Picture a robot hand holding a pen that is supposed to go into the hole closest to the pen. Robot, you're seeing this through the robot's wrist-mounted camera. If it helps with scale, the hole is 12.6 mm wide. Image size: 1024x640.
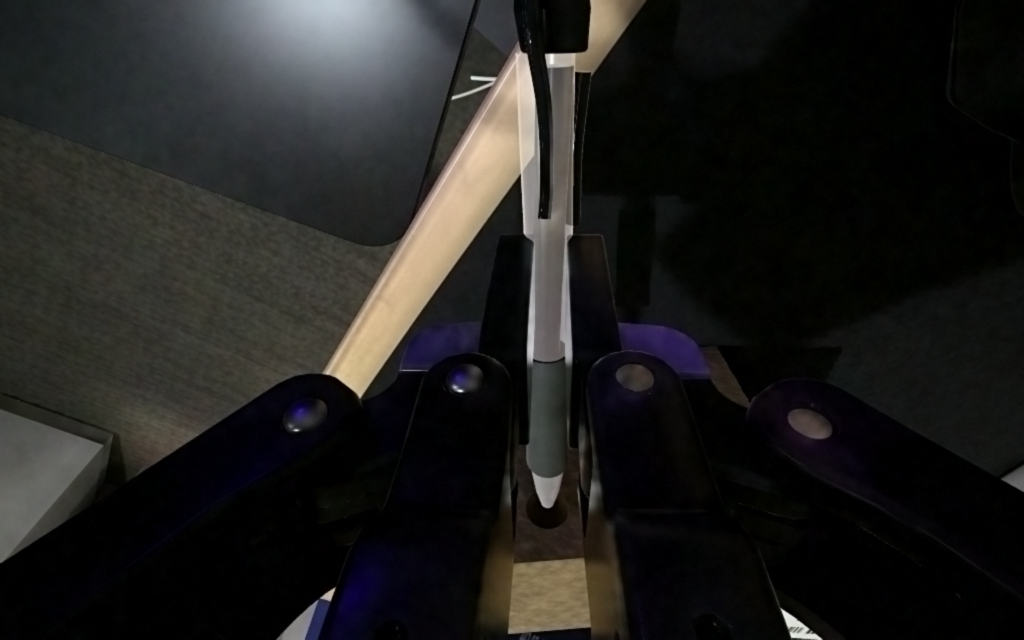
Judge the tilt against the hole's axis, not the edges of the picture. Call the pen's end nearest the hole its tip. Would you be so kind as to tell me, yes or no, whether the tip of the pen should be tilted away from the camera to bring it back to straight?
Yes
